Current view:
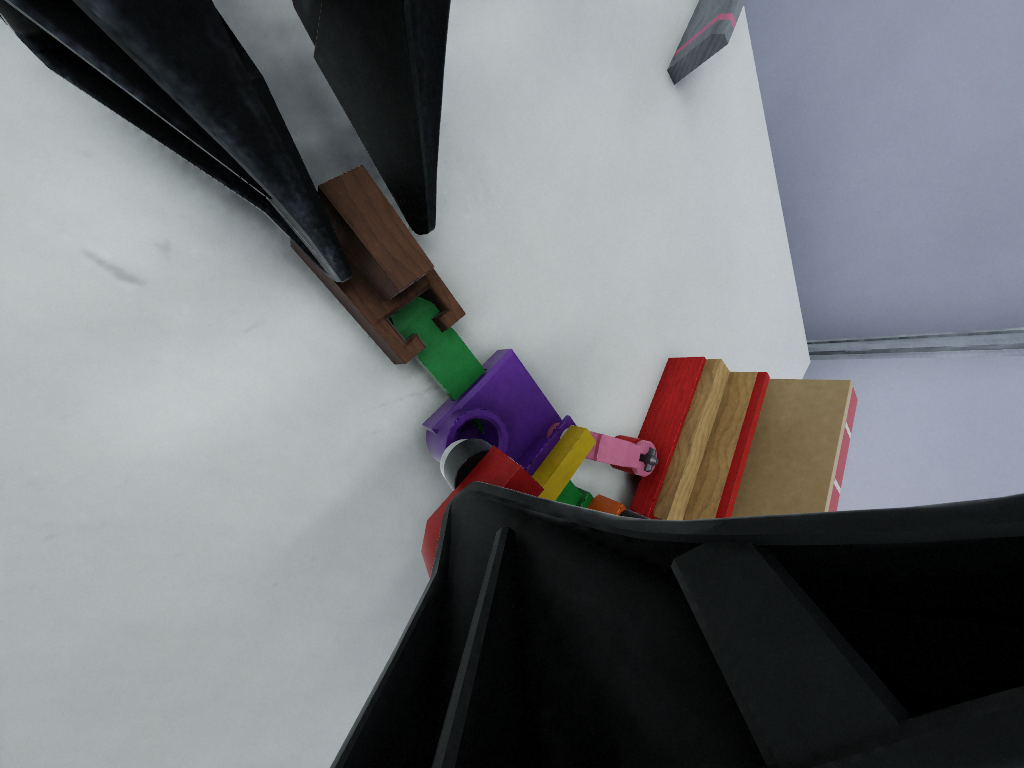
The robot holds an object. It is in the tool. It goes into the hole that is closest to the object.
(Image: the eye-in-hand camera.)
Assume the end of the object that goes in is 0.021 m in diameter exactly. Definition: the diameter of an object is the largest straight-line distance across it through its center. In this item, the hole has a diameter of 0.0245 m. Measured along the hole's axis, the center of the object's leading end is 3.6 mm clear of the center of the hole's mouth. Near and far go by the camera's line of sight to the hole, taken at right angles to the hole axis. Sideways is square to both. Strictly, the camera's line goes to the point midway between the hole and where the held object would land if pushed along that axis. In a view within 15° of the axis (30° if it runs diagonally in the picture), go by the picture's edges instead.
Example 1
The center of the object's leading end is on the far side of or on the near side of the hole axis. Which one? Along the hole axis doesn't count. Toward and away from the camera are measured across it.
Near side
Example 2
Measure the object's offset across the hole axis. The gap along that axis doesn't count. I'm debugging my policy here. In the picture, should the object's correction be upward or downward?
Upward
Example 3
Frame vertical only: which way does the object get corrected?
Toward the top
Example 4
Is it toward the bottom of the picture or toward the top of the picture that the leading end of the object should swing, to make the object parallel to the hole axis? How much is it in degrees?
8° down
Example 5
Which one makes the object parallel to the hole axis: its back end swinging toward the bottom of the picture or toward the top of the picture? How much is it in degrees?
8° up
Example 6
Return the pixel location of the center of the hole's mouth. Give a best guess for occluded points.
(478, 443)
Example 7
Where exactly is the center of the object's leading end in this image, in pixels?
(461, 460)
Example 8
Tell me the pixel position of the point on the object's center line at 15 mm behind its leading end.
(472, 472)
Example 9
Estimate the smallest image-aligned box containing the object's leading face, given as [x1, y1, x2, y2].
[439, 438, 482, 481]
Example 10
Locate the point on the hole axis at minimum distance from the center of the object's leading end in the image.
(482, 445)
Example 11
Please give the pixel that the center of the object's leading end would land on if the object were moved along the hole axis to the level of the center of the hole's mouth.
(458, 458)
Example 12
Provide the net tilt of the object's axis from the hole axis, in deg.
9
